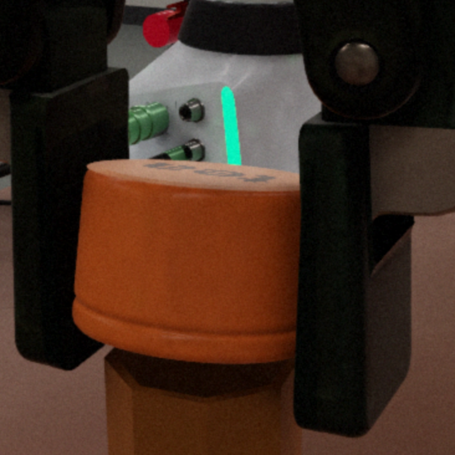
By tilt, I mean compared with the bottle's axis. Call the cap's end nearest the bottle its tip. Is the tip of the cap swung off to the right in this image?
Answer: No.
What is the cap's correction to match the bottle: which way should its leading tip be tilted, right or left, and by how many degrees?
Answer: Right, 6 degrees
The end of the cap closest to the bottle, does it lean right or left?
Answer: It leans left.
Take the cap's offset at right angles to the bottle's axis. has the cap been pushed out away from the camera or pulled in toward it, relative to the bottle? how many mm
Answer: pulled in toward the camera, 2.3 mm
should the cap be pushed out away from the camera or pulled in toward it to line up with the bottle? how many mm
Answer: pushed out away from the camera, 2.3 mm
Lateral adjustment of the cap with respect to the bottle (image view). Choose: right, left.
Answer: Right
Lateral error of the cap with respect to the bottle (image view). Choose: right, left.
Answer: Left
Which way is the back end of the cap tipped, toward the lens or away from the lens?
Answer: Away from the lens
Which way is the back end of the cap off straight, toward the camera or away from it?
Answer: Away from the camera, by 11°.
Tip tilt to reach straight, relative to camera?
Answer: 11° away from the camera.
